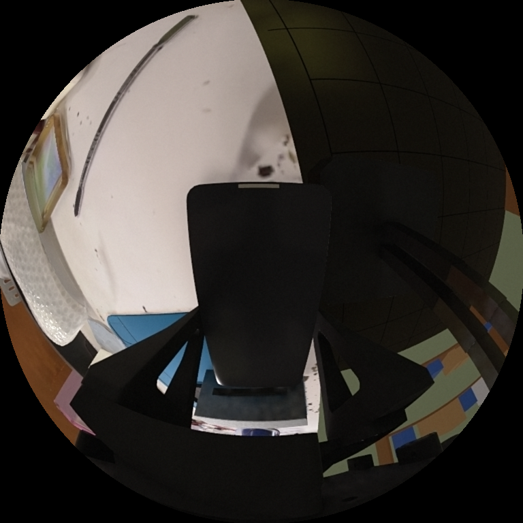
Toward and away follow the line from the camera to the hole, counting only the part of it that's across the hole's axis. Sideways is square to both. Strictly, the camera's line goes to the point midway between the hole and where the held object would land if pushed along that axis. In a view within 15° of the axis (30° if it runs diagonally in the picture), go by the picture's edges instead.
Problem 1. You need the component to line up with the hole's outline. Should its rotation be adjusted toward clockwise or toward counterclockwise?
It should be adjusted toward clockwise.

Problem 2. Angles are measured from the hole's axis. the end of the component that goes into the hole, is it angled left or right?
left

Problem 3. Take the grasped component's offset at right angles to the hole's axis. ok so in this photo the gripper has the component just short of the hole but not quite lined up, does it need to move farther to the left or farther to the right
farther to the left
